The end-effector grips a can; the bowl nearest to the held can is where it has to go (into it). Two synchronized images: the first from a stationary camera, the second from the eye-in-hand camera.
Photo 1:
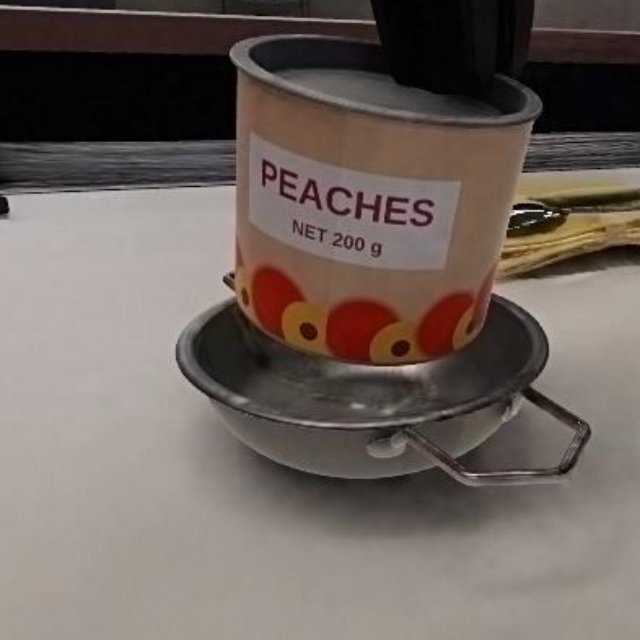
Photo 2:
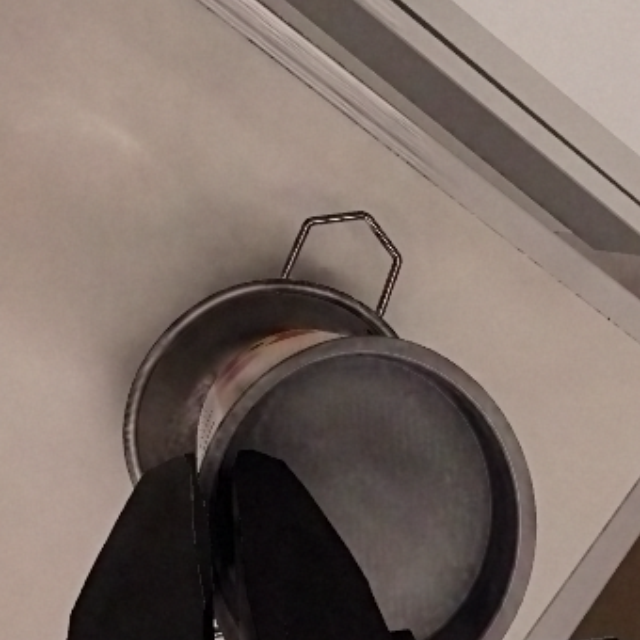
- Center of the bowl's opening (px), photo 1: (368, 330)
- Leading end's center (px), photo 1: (364, 294)
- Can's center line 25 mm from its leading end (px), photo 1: (376, 203)
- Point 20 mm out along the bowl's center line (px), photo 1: (367, 260)
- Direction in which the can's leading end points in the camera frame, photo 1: [-0.18, 0.83, 0.53]
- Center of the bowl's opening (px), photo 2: (278, 430)
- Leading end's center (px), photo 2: (304, 438)
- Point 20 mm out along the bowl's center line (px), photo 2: (287, 462)
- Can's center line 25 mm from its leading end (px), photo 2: (326, 465)
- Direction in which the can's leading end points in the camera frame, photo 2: [-0.12, 0.16, 0.98]
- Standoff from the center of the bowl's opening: 13 mm
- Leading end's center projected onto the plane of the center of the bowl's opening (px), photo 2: (296, 419)
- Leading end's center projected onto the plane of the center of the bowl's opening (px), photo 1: (365, 341)
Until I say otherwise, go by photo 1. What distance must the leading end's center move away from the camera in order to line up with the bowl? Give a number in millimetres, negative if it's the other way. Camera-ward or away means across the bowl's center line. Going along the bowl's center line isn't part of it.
7
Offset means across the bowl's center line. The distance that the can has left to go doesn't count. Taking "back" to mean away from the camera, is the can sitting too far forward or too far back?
too far forward
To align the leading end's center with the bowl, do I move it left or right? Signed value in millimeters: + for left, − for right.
-1
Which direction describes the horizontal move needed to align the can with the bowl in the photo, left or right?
Right
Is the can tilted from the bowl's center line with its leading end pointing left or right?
Left
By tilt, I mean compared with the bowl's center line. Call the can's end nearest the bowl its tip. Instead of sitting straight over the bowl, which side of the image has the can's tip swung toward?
Left
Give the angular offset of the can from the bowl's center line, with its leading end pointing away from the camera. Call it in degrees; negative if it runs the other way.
9
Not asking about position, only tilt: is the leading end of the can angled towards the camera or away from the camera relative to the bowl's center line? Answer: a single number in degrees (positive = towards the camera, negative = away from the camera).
-9
